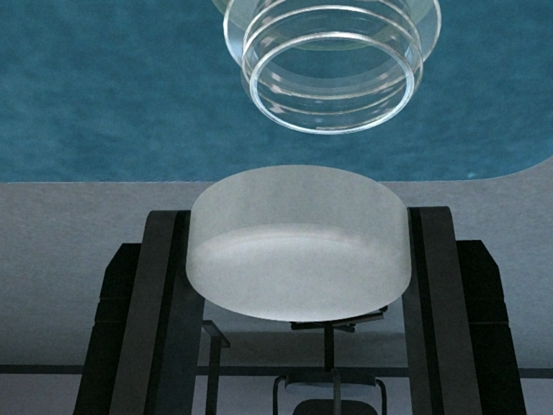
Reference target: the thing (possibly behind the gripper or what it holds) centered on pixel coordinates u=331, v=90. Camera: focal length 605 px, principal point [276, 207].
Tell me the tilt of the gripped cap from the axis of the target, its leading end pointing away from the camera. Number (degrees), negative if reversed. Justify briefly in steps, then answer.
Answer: Leading end at [298, 225]
10 mm back along its center line: [297, 275]
If it were straight, that would be at [298, 277]
The difference has a component of 1.6 px toward the camera
At about 1.91 px/mm, that's 1.6 / 1.91 = 0.8 mm
Its back end leans asin(0.8 / 10) = 5° that way, so its leading end points away from the camera
=> 5

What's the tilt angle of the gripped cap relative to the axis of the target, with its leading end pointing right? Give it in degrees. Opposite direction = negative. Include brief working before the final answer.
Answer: Leading end at [298, 225]
10 mm back along its center line: [297, 275]
If it were straight, that would be at [298, 277]
The difference has a component of 0.2 px left
At about 5.77 px/mm, that's 0.2 / 5.77 = 0.0 mm
Its back end leans asin(0.0 / 10) = 0° that way
=> 0
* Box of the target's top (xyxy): [250, 34, 416, 134]
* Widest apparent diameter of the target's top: 166 px
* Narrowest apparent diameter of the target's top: 100 px
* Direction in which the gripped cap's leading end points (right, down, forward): [0.04, -0.86, 0.51]
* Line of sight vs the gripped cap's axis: 61°
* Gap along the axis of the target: 27.6 mm
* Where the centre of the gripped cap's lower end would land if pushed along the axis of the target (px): [300, 99]
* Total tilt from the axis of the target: 5°
